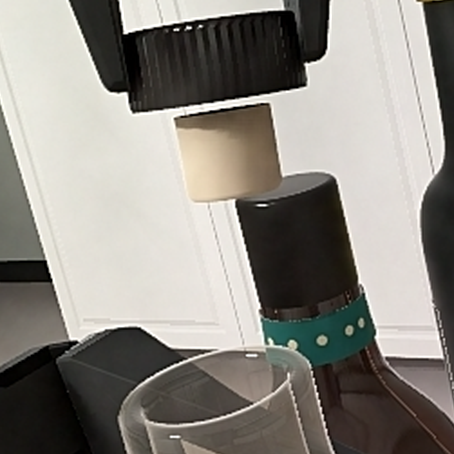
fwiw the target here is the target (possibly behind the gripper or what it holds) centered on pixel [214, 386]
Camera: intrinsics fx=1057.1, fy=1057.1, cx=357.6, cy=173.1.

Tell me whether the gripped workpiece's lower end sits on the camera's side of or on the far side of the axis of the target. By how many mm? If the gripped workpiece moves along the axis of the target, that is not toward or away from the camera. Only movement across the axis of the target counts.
12.0 mm to the far side
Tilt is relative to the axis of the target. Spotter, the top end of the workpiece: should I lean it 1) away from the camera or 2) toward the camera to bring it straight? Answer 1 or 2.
2
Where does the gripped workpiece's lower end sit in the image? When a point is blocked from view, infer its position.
[235, 193]
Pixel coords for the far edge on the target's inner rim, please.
[210, 359]
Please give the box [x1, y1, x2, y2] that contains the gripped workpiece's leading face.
[188, 184, 283, 203]
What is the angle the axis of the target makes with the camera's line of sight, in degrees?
68
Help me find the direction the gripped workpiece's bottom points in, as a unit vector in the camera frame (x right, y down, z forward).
[0.15, 0.98, 0.11]
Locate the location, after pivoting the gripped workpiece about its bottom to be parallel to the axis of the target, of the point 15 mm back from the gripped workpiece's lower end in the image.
[213, 102]
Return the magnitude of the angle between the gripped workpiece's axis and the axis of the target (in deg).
7
